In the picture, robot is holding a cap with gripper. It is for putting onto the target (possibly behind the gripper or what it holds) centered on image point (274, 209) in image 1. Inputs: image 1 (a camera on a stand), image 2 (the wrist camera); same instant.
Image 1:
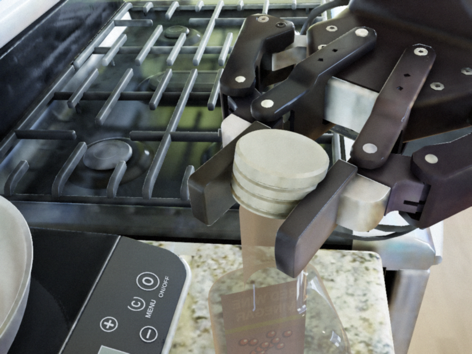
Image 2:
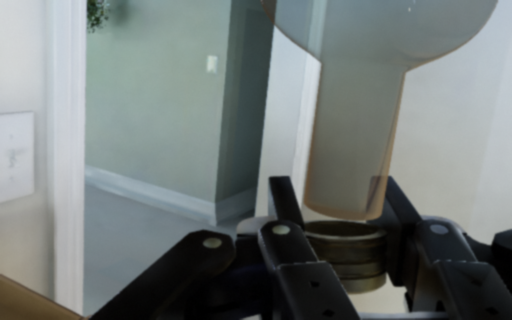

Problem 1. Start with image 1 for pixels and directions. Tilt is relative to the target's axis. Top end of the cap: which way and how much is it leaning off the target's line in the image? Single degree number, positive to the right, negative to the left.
10°
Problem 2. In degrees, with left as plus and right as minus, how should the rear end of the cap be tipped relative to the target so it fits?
+10°
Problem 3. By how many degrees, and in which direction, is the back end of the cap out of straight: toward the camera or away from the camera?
6°, away from the camera
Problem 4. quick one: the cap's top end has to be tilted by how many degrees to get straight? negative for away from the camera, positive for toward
+6°
